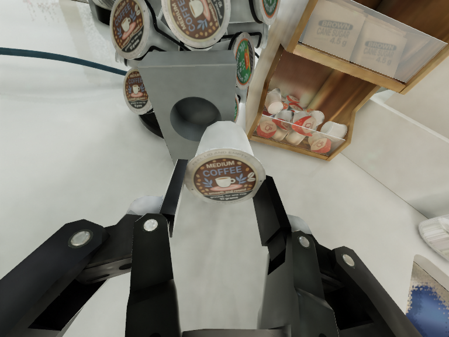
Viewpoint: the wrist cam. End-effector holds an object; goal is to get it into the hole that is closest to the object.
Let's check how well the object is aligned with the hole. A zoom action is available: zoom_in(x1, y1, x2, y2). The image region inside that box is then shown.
zoom_in(140, 50, 310, 220)
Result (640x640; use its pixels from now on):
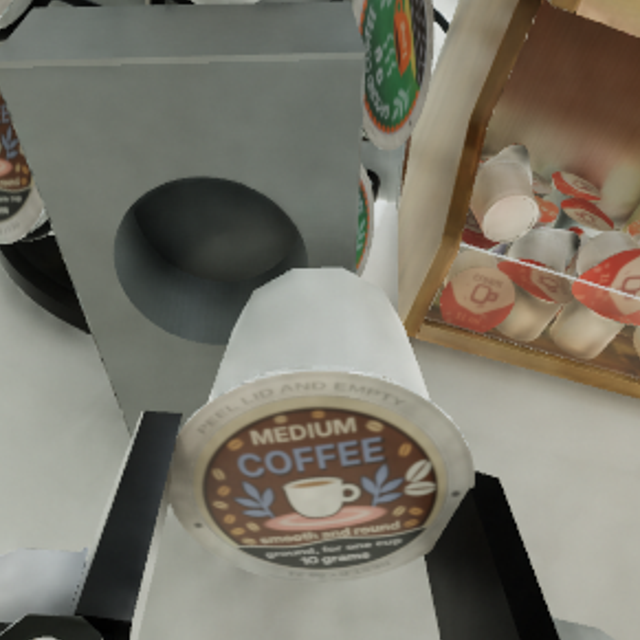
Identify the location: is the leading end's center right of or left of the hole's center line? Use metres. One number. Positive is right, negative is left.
0.0237
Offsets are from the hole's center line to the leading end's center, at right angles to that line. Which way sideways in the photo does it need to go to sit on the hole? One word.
left
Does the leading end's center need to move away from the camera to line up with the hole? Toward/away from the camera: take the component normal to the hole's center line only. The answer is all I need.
no
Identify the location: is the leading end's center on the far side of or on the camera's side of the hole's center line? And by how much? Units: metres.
0.0048 m to the far side
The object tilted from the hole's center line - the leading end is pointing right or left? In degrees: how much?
4° right
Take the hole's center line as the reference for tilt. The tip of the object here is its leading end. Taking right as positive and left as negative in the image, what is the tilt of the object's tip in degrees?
4°
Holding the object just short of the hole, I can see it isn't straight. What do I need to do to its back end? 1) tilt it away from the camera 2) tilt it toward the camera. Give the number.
1
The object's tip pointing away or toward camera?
away
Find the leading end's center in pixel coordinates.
(318, 342)
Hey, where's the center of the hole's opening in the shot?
(213, 271)
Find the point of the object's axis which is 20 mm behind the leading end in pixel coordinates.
(319, 399)
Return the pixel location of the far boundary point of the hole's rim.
(219, 344)
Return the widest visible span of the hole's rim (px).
198
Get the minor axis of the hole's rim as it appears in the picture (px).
165
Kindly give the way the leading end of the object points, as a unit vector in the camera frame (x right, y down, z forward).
[0.00, -0.68, 0.73]
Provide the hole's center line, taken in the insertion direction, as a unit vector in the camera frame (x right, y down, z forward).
[-0.06, -0.77, 0.64]
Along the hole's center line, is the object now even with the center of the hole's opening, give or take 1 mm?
no
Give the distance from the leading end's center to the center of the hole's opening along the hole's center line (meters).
0.0191
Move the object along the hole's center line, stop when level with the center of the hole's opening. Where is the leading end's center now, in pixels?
(314, 290)
